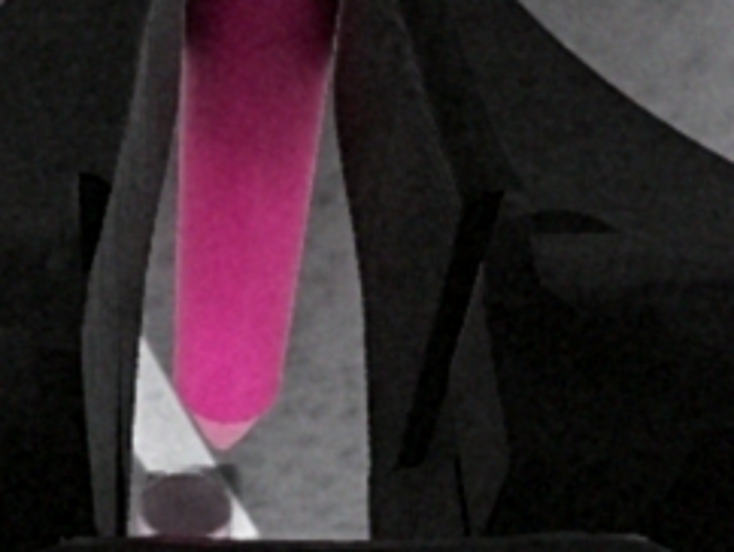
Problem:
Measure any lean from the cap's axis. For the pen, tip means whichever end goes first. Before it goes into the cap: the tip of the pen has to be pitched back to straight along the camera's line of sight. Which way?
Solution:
Toward the lens
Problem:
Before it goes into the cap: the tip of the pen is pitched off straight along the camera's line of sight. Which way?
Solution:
Away from the lens
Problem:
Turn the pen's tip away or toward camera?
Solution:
toward
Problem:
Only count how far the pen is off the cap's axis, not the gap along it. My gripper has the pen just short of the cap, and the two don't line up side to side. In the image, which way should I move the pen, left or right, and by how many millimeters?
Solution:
Left, 5.7 mm
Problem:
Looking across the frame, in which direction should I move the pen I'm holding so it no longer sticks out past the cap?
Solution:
To the left.
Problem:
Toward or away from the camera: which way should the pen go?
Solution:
Toward the camera
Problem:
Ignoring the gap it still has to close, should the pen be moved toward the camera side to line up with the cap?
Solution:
Yes
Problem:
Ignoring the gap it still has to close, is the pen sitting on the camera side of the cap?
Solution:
No
